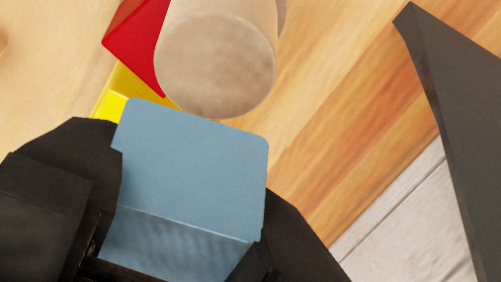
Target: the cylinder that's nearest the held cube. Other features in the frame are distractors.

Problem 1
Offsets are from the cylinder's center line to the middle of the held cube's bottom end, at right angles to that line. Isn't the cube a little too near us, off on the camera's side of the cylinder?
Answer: No

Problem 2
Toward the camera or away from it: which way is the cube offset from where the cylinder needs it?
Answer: Away

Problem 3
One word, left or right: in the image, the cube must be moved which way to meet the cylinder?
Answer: right

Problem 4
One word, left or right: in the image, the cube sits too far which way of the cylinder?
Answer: left

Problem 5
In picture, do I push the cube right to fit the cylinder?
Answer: Yes

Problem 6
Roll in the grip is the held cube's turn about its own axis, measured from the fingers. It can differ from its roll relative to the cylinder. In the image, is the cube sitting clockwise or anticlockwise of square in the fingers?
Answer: anticlockwise

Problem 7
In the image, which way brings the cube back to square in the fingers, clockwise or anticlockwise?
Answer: clockwise

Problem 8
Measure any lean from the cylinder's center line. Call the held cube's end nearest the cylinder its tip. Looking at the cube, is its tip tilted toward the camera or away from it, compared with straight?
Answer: toward
